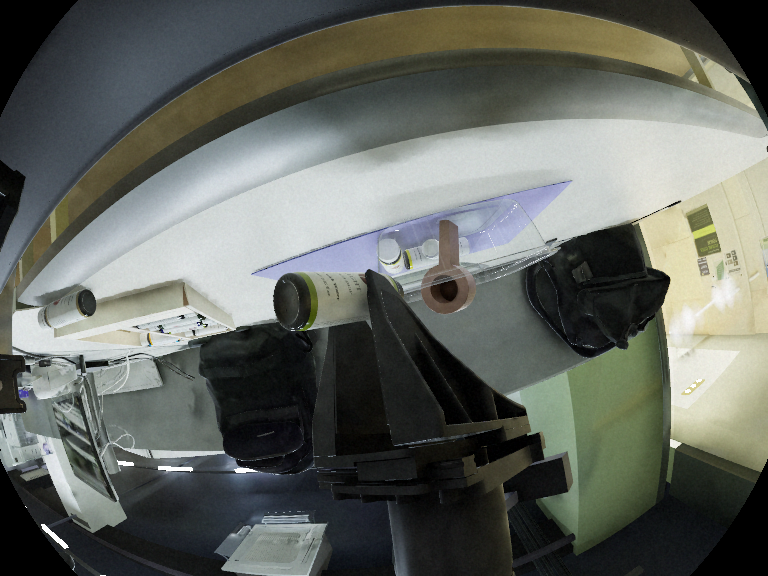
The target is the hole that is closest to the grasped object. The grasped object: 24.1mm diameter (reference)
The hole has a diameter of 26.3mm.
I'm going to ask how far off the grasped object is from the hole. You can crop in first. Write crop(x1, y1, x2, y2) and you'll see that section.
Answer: crop(220, 130, 490, 400)
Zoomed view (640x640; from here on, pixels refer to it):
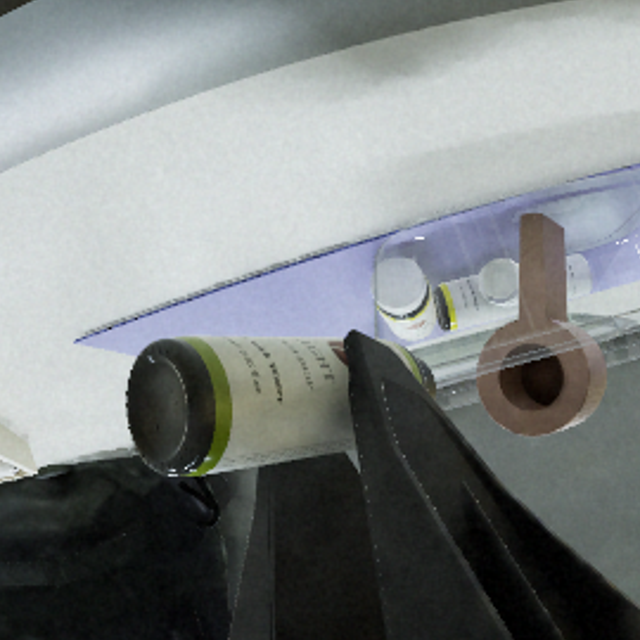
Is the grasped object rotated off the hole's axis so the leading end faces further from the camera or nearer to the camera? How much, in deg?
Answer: Nearer, 7°
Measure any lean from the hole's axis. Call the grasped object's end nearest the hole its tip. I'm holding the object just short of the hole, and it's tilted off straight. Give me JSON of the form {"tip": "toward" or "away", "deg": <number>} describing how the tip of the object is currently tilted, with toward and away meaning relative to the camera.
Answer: {"tip": "toward", "deg": 7}
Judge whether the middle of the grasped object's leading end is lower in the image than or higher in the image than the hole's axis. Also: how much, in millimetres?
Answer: Lower, 0.4 mm
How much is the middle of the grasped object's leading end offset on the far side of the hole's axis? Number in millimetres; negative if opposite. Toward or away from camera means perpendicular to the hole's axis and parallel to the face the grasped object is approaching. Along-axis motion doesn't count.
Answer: -4.5
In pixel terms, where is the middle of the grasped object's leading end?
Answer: (407, 389)
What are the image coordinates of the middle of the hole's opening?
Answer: (530, 377)
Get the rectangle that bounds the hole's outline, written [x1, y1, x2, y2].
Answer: [498, 343, 563, 411]
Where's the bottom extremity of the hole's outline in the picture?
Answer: (533, 411)
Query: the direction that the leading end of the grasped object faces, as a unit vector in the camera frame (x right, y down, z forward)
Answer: [0.61, -0.03, 0.79]
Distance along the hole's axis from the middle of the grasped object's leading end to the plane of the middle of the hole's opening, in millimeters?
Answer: Hard to tell at this size: about 91 to 119 mm. A closer look would settle it.
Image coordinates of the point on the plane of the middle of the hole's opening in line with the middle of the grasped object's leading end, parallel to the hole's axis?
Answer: (542, 377)
